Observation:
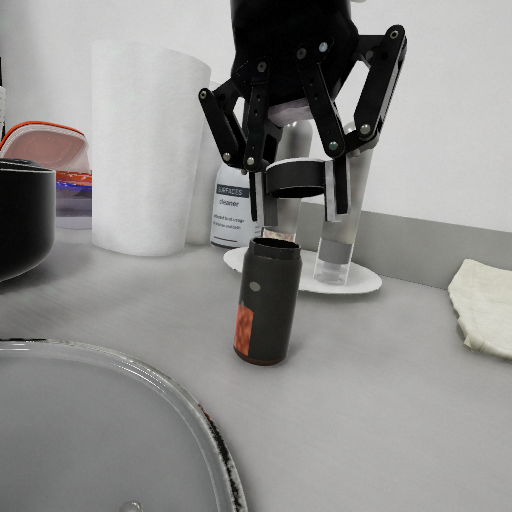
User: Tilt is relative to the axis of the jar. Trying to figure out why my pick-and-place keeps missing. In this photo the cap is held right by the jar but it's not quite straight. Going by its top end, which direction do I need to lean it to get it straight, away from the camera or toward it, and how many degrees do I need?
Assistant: Toward the camera, 12°
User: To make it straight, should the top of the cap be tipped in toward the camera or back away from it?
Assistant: It should be tipped 12 degrees in toward the camera.
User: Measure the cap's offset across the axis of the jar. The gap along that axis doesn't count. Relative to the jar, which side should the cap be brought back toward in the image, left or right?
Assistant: Left
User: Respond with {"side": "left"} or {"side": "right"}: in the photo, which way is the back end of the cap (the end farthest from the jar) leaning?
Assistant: {"side": "left"}
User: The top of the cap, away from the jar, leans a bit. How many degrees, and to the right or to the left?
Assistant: 11° to the left
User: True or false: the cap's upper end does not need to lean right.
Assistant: false
